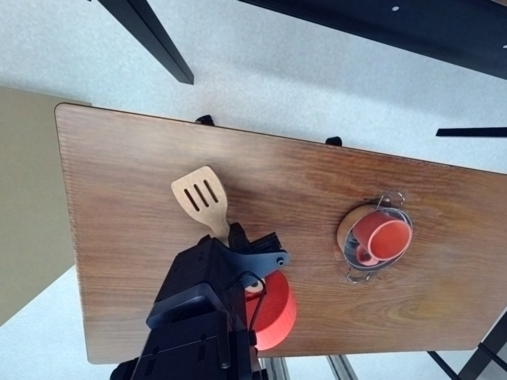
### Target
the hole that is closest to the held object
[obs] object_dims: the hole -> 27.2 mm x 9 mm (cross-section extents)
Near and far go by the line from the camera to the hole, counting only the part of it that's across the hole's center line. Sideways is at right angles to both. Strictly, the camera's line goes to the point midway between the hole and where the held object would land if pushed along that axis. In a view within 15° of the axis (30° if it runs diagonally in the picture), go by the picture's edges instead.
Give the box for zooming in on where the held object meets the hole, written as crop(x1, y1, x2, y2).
crop(210, 250, 310, 350)
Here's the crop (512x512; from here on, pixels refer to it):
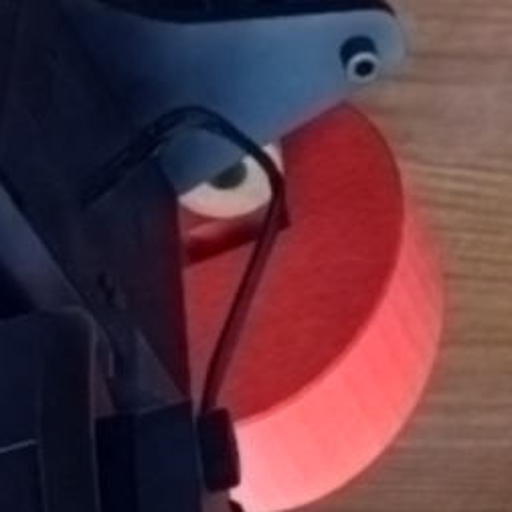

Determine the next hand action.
Move the held object 6.2 mm to the left. Then push it straight in.

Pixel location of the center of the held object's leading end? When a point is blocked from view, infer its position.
(248, 199)

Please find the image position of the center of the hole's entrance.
(233, 230)

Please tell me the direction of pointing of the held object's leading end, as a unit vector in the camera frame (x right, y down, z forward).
[0.41, 0.85, 0.32]

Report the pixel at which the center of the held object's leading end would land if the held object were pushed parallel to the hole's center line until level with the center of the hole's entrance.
(255, 213)

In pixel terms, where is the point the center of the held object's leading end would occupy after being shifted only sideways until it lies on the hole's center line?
(225, 216)
